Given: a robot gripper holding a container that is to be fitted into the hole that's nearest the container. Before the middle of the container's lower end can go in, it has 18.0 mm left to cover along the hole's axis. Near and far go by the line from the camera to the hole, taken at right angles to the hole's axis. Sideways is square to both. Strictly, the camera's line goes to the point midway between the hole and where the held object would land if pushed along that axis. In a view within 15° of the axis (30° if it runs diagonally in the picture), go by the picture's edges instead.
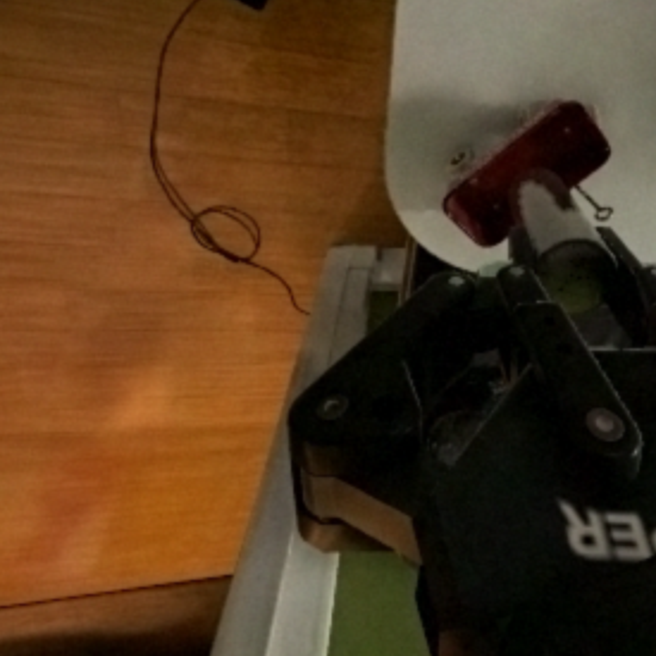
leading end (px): (536, 194)
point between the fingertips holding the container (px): (557, 246)
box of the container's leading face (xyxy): [508, 167, 564, 220]
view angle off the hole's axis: 31 degrees
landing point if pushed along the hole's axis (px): (527, 179)
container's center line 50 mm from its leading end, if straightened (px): (569, 250)
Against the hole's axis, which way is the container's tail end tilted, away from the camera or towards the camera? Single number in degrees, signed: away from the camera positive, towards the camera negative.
-11
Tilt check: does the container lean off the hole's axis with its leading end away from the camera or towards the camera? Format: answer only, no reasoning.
away
